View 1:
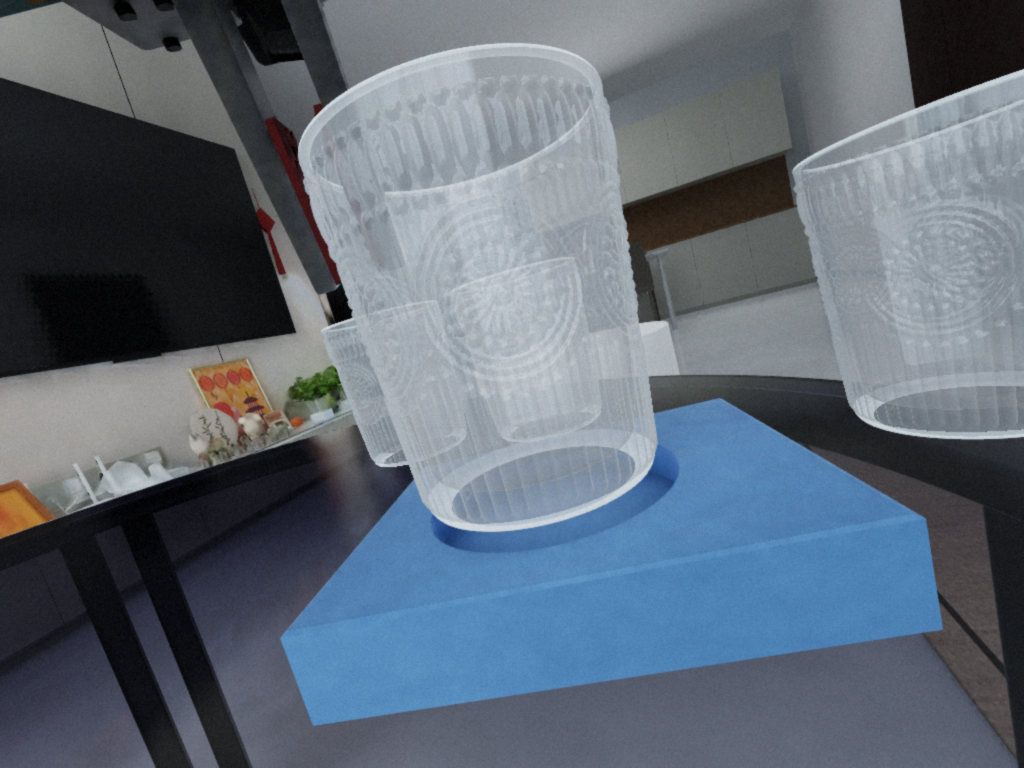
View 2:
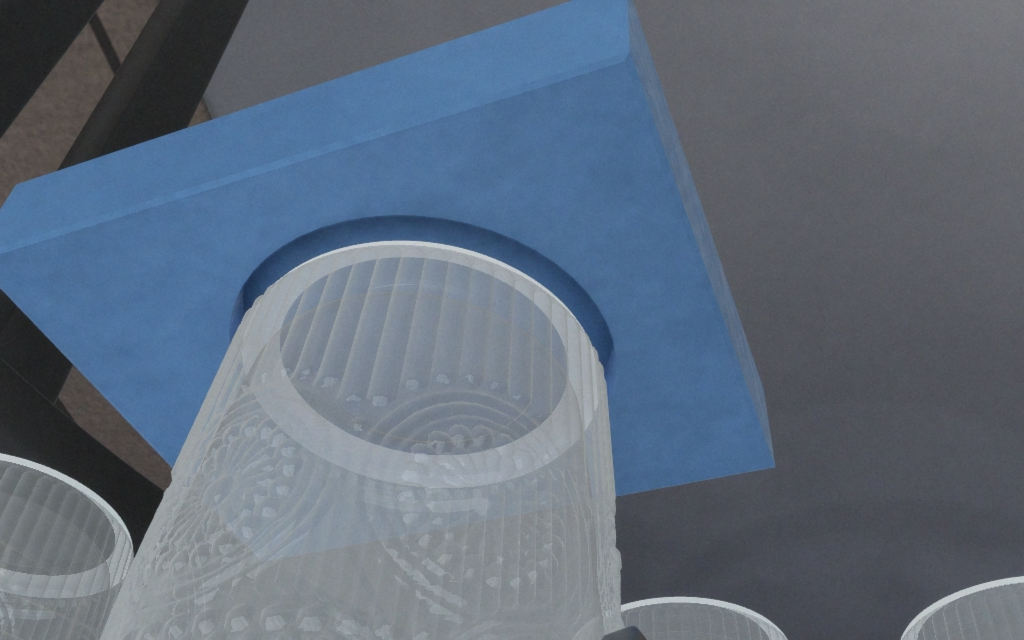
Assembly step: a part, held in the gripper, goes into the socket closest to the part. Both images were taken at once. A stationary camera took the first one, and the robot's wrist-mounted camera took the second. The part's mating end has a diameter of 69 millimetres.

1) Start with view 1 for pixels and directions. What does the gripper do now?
Shift the part 2.3 mm to the right and 2.6 mm further from the camera. Then slide it straight in.

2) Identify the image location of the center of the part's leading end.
x=541, y=480

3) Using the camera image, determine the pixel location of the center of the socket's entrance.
x=550, y=483

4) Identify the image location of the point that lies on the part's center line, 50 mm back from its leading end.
x=498, y=312

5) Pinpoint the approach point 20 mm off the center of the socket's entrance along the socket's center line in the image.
x=533, y=420

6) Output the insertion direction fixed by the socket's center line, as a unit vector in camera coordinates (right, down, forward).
[0.26, 0.96, 0.14]

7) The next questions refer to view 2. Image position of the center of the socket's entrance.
x=422, y=366

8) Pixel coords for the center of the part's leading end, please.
x=423, y=365

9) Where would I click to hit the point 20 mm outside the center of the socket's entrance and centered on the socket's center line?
x=409, y=448

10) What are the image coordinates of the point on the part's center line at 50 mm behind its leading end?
x=382, y=603

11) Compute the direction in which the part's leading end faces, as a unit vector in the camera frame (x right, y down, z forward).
[0.07, -0.70, 0.71]

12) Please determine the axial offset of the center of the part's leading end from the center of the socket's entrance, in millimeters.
2.8 mm

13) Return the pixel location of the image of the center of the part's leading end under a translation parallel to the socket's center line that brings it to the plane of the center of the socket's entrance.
x=425, y=354

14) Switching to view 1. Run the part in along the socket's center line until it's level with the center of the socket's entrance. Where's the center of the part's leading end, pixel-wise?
x=544, y=488

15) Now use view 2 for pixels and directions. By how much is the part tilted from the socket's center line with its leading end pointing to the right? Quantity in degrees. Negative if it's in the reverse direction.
0.6

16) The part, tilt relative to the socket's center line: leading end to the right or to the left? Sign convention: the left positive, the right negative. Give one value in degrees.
-0.6
